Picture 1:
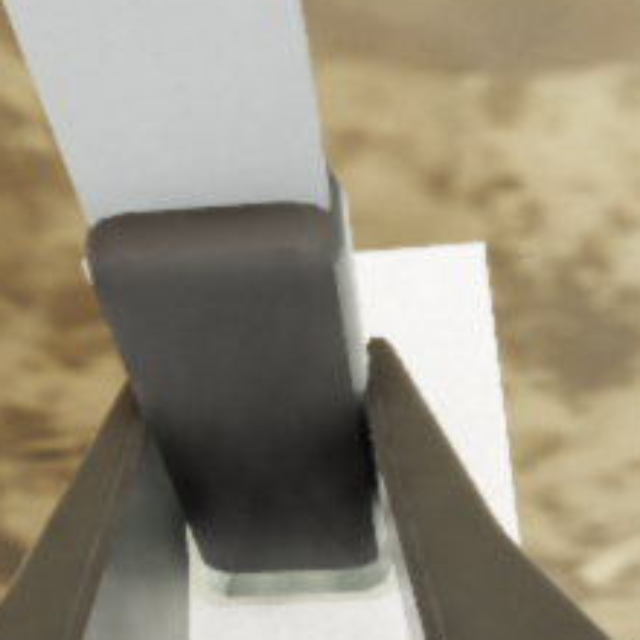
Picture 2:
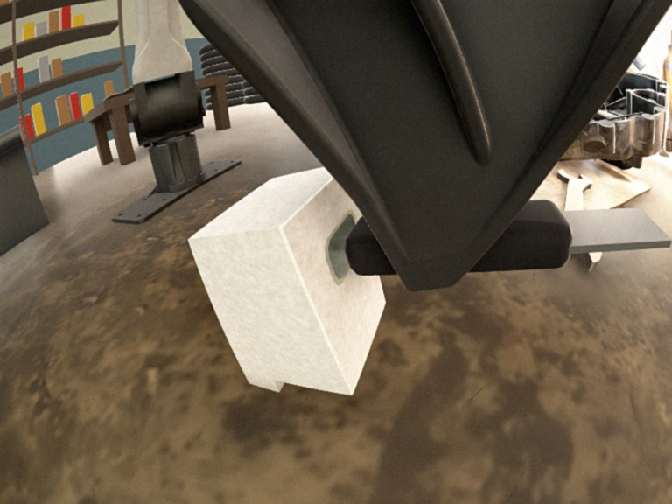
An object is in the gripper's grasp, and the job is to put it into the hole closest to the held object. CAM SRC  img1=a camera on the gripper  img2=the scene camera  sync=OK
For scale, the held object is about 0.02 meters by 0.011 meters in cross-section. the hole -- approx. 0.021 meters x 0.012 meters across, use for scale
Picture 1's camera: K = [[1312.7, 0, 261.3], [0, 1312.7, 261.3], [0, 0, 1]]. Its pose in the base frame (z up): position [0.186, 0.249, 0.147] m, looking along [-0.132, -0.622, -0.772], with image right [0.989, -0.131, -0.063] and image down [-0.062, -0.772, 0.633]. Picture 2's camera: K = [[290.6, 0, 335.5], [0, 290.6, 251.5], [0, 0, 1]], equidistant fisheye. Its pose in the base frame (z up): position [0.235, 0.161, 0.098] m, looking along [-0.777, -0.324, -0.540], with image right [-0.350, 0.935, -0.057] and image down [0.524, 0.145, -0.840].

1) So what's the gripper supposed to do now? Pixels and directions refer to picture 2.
It's lined up and straight, so guide it straight in.
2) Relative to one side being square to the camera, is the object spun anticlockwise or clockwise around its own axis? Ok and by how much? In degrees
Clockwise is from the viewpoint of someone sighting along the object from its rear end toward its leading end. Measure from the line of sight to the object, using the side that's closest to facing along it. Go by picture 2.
Anticlockwise, 29 deg
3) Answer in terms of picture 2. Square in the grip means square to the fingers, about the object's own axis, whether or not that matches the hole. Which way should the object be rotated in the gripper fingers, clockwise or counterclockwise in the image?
Counterclockwise
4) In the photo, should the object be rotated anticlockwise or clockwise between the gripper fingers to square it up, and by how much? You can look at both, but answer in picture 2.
It should be rotated 6° anticlockwise between the fingers.
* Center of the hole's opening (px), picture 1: (296, 542)
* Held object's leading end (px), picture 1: (295, 535)
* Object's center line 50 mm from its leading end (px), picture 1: (219, 246)
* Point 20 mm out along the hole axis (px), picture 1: (271, 451)
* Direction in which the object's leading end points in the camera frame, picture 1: [0.14, 0.61, 0.78]
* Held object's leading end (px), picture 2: (354, 242)
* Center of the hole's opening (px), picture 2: (345, 244)
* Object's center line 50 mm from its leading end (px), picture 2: (542, 231)
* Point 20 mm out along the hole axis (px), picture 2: (415, 240)
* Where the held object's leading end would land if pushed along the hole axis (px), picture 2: (344, 243)
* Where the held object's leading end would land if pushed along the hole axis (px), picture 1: (298, 547)
